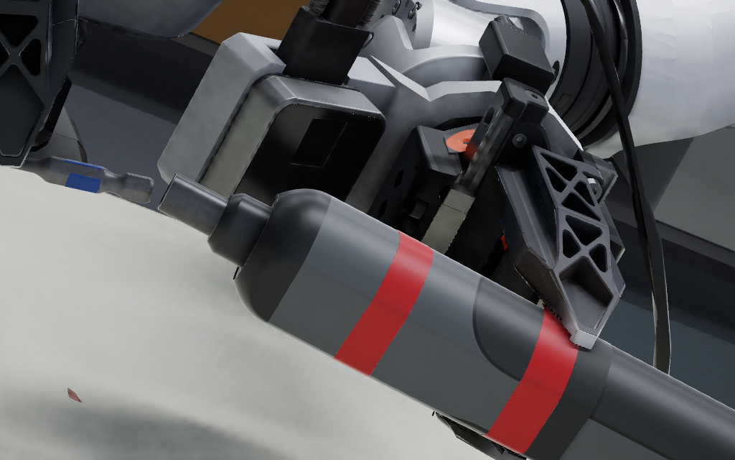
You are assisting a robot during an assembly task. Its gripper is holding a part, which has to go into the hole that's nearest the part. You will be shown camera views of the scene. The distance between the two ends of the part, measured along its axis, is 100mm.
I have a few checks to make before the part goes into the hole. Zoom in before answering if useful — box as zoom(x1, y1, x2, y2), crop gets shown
zoom(30, 130, 200, 300)
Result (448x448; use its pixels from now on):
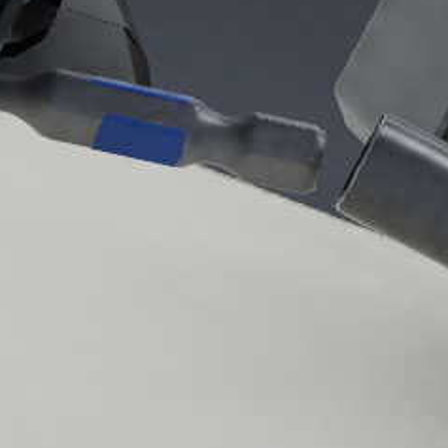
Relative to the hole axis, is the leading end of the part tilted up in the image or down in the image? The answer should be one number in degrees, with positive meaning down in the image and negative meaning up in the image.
-15
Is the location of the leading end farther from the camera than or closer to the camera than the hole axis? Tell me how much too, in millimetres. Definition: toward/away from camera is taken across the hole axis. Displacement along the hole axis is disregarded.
Unclear from this view: probably between 9.0 mm closer and 13.0 mm farther. A closer look or another angle would help.
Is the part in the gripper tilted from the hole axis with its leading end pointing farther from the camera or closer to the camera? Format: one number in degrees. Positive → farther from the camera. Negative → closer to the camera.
0
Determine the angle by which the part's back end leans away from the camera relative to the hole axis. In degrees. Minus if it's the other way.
0
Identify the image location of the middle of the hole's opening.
(359, 160)
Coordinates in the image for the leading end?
(320, 162)
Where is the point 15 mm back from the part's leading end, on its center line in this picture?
(163, 128)
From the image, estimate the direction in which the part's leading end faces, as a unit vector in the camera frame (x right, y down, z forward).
[0.97, 0.21, 0.10]
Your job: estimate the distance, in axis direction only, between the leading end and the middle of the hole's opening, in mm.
2.9
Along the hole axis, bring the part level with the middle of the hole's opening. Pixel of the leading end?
(348, 176)
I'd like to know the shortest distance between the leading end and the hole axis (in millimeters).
7.7
